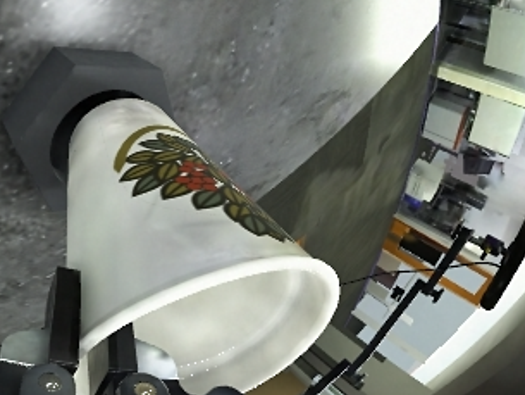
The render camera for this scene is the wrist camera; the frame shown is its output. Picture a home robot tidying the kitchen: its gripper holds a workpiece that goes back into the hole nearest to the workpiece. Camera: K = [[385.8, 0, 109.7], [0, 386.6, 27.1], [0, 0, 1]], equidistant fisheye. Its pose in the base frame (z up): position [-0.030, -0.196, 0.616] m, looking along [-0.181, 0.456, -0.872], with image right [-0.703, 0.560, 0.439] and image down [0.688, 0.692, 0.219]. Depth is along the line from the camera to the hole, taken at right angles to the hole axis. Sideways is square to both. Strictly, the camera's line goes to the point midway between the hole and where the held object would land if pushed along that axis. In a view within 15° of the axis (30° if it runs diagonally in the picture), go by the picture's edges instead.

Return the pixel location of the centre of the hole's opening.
[106, 144]

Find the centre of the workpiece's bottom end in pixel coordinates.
[123, 146]

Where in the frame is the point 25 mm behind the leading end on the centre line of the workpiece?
[131, 168]

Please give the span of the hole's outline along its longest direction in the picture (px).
116 px

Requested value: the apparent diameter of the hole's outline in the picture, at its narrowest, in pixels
90 px

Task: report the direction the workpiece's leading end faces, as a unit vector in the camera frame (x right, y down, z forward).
[-0.16, -0.20, 0.97]

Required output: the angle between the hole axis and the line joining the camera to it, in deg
40°

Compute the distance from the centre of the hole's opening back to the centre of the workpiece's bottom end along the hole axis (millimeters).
10.6 mm

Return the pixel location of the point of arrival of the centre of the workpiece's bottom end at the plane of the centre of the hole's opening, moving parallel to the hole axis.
[115, 138]

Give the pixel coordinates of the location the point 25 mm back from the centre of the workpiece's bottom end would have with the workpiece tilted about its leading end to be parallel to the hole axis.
[144, 167]

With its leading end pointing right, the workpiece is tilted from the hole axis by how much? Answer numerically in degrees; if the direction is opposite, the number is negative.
12

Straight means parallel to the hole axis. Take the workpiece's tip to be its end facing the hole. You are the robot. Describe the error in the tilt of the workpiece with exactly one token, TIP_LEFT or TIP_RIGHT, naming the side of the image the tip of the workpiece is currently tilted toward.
TIP_RIGHT

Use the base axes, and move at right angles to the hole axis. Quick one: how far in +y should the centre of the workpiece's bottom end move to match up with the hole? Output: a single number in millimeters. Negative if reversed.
-2.0

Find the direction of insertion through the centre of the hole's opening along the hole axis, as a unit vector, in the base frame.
[0.00, 0.00, -1.00]

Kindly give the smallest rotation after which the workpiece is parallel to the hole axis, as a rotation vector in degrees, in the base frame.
[-13, -12, 0]

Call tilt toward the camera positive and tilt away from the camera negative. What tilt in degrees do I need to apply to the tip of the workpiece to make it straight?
+12°

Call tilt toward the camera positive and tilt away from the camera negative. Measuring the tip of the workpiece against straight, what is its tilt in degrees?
-12°

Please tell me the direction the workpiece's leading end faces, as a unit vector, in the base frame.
[-0.20, 0.22, -0.96]
